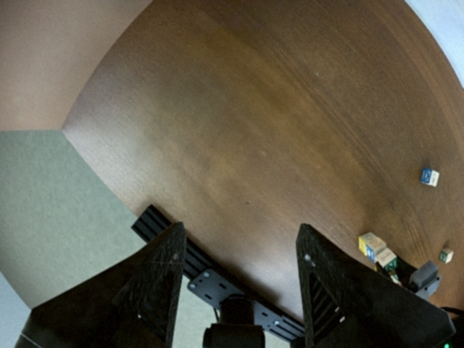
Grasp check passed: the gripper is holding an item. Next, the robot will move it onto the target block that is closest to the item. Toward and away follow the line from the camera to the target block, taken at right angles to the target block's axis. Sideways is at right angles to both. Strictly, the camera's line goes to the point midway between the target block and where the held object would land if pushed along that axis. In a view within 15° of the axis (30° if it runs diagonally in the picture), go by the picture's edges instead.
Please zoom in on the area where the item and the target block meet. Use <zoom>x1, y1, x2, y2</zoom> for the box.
<zoom>330, 220, 430, 320</zoom>
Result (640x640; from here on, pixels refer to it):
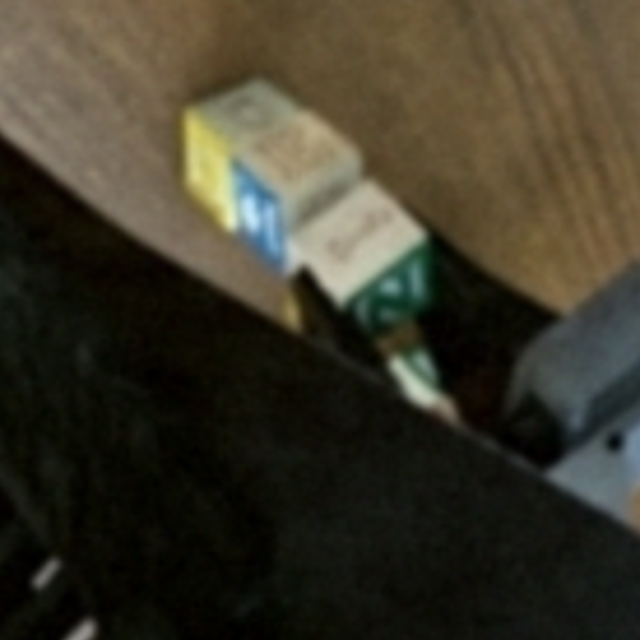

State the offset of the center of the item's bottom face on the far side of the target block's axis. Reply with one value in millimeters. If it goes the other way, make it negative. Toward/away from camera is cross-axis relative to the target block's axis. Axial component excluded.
5

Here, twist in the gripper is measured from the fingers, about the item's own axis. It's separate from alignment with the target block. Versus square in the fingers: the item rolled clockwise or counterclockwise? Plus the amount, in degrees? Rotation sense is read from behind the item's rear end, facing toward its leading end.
counterclockwise, 7°

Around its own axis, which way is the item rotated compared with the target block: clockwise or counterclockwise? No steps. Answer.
counterclockwise

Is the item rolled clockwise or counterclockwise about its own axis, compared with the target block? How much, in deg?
counterclockwise, 8°

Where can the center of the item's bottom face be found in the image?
x=333, y=238

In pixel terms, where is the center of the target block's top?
x=324, y=216

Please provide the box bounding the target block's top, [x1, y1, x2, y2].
[277, 150, 368, 279]

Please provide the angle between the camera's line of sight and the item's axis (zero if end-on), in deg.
56°

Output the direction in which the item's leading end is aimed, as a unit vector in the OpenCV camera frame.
[-0.01, -0.27, 0.96]

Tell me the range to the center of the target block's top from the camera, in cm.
41.8 cm

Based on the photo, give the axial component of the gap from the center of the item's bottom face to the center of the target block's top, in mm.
5 mm

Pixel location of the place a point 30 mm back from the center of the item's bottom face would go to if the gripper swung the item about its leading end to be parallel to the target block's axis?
x=390, y=291

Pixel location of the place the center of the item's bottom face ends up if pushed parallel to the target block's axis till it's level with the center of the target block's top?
x=325, y=231
